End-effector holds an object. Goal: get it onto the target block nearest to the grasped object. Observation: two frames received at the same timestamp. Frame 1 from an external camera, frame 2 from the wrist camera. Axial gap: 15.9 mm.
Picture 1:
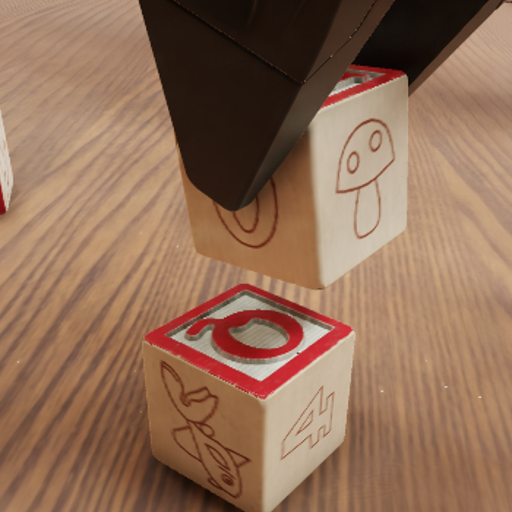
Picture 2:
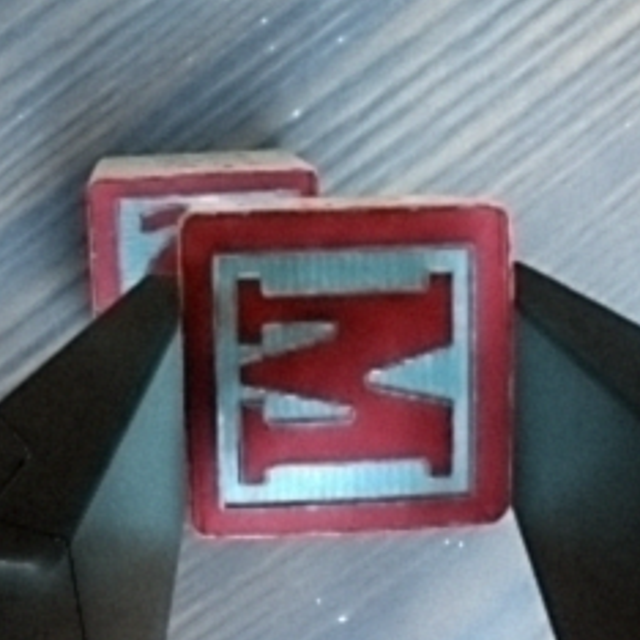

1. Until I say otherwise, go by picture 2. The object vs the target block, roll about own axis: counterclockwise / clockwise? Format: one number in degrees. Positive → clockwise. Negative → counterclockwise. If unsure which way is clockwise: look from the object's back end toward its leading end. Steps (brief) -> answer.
Across its leading end, its midline runs from [193, 331] to [449, 322]
Matched to the target block, that would run from [193, 333] to [449, 320]
So it's rolled about 1° clockwise
=> 1
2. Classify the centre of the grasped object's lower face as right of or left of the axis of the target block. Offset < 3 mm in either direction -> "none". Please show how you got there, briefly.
Leading end at [323, 327], target block at [208, 287]
Gap along the axis ≈ 15.9 mm
Pushed straight on, it lands at [303, 298]
Its miss has a component of 95.2 px right
Scale that way ≈ 7.7 px/mm
Offset = 95.2 / 7.7 = 12.4 mm
=> right
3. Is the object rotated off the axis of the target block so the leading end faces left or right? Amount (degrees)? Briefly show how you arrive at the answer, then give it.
Leading end at [323, 327]
20 mm back along its center line: [339, 356]
If it were straight, that would be at [355, 374]
The difference has a component of 15.4 px left
At about 10.04 px/mm, that's 15.4 / 10.04 = 1.5 mm
Its back end leans asin(1.5 / 20) = 4° that way, so its leading end points right
=> right, 4°
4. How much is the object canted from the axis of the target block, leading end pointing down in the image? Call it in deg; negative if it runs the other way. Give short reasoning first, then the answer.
Leading end at [323, 327]
20 mm back along its center line: [339, 356]
If it were straight, that would be at [355, 374]
The difference has a component of 18.3 px up in the image
At about 9.86 px/mm, that's 18.3 / 9.86 = 1.9 mm
Its back end leans asin(1.9 / 20) = 5° that way, so its leading end points down in the image
=> 5
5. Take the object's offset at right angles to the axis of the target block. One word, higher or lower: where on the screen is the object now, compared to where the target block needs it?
lower
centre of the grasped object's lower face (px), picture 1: [303, 241]
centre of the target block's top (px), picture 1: [252, 332]
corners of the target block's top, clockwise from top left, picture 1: [136, 337], [243, 279], [359, 327], [264, 401]
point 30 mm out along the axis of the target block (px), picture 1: [254, 184]
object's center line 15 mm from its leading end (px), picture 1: [297, 165]
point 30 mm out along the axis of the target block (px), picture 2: [225, 346]
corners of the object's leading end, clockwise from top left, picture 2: [189, 201], [447, 193], [449, 446], [198, 457]
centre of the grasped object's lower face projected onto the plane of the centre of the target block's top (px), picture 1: [299, 311]
